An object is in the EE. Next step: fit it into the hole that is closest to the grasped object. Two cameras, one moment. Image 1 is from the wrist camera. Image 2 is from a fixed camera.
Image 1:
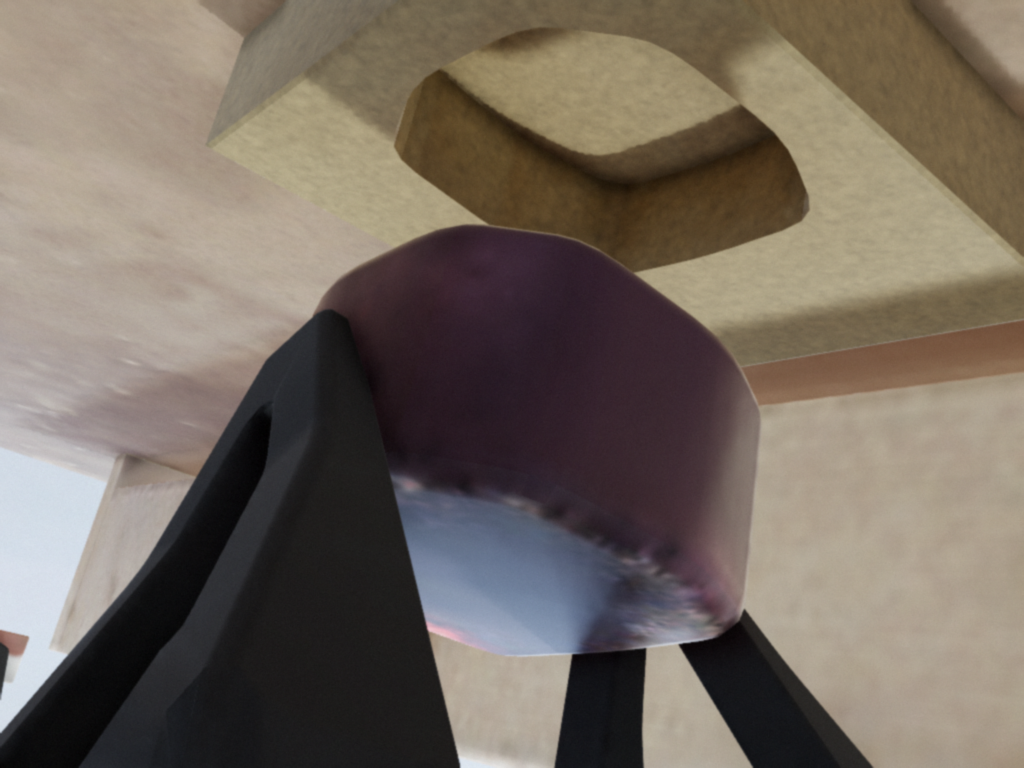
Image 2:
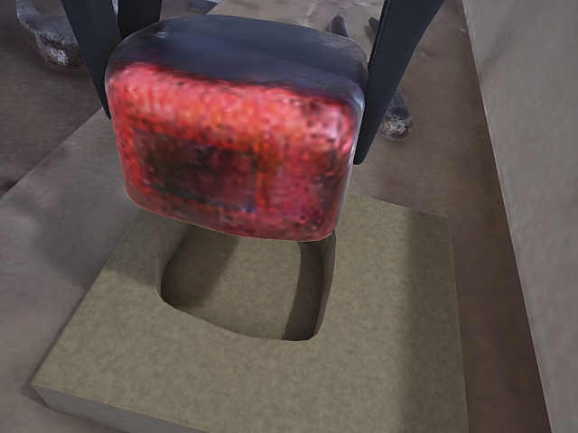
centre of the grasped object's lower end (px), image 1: (528, 367)
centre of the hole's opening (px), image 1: (592, 176)
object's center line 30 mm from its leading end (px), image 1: (487, 549)
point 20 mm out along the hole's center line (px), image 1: (569, 281)
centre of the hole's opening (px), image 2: (251, 254)
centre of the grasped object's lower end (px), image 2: (246, 172)
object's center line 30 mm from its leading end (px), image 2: (248, 73)
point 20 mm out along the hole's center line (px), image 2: (257, 218)
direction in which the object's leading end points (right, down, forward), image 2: [-0.08, 0.77, 0.63]
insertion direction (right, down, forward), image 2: [-0.16, 0.65, 0.74]
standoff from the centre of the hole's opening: 37.7 mm
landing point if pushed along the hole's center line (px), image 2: (238, 247)
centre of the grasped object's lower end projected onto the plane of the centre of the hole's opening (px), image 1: (575, 158)
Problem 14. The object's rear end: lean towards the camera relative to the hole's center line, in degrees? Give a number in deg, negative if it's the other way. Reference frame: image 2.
-9
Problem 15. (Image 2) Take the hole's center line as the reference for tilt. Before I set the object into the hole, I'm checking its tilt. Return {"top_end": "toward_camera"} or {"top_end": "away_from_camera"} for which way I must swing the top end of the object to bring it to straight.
{"top_end": "toward_camera"}
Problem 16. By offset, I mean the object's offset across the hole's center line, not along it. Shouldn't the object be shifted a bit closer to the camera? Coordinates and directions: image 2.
Yes
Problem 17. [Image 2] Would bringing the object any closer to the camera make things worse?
No
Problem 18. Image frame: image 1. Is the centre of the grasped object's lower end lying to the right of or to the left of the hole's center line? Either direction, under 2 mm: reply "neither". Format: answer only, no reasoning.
left
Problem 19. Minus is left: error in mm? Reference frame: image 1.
-3.5 mm
